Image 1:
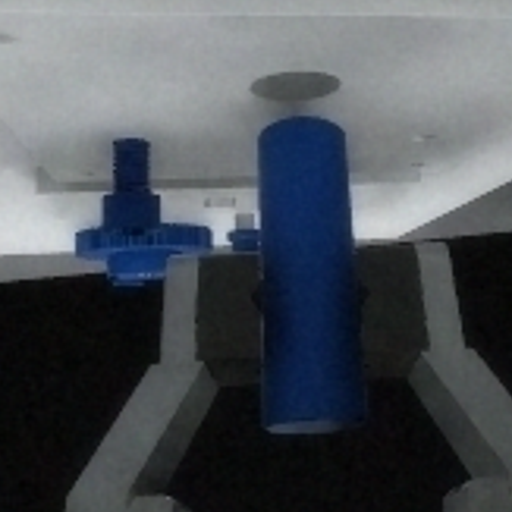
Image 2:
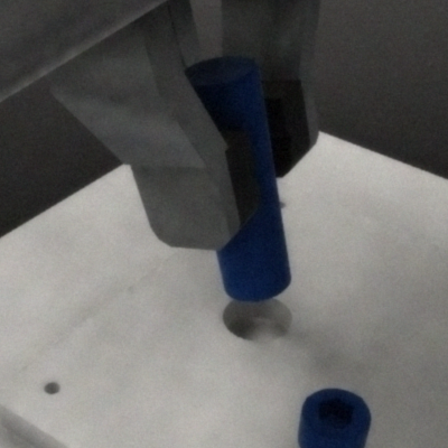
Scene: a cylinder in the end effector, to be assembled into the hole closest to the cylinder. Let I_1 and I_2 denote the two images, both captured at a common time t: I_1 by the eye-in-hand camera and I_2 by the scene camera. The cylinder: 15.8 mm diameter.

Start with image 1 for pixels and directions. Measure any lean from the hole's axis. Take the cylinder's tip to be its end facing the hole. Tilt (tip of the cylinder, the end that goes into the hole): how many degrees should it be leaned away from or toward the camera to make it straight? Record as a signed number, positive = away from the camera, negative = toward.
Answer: -13.2°

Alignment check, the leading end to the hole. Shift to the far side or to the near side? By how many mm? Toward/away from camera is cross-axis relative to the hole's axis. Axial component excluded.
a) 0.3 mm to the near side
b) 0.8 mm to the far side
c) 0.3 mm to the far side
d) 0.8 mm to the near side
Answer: b
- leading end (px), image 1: (301, 136)
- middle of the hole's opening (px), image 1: (295, 87)
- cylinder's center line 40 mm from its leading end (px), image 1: (312, 365)
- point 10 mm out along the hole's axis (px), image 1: (298, 140)
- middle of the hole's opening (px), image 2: (257, 317)
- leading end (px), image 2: (257, 283)
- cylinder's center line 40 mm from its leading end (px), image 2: (226, 116)
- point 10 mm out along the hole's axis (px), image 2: (260, 284)
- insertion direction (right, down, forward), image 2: [-0.07, 0.69, 0.72]
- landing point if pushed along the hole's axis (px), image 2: (255, 314)
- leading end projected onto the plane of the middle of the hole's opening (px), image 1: (298, 85)

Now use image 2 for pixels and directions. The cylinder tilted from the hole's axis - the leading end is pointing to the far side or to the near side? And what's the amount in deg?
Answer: near side, 4.6°

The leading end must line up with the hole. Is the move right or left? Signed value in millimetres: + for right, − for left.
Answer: 0.6

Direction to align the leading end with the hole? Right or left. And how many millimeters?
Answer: right, 0.6 mm
